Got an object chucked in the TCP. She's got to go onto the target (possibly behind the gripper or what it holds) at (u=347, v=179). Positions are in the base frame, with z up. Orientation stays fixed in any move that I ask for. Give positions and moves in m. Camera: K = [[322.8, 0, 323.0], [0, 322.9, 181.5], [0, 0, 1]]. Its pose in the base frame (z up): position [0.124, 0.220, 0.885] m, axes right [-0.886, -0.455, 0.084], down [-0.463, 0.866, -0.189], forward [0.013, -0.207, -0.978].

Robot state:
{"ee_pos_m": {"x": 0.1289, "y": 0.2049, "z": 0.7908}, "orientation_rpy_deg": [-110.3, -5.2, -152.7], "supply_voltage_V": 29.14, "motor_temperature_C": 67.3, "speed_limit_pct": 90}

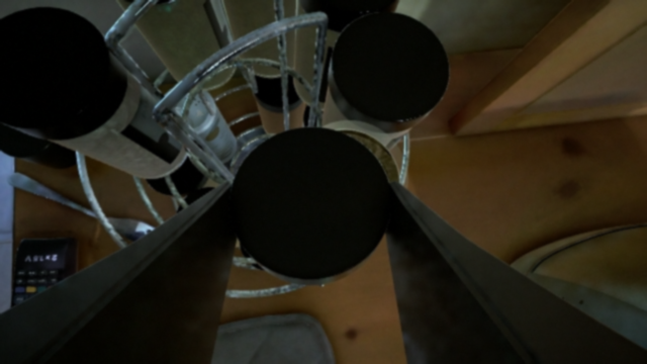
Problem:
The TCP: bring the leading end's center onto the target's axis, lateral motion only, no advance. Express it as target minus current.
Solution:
{"x": -0.0066, "y": -0.0178, "z": 0.0000}

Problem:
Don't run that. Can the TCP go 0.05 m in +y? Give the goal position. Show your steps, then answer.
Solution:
Now at {"x": 0.1289, "y": 0.2049, "z": 0.7908}
Move by {"x": 0.0000, "y": 0.0500, "z": 0.0000}
x: 0.1289 + 0.0000 = 0.1289
y: 0.2049 + 0.0500 = 0.2549
z: 0.7908 + 0.0000 = 0.7908
Final answer: {"x": 0.1289, "y": 0.2549, "z": 0.7908}
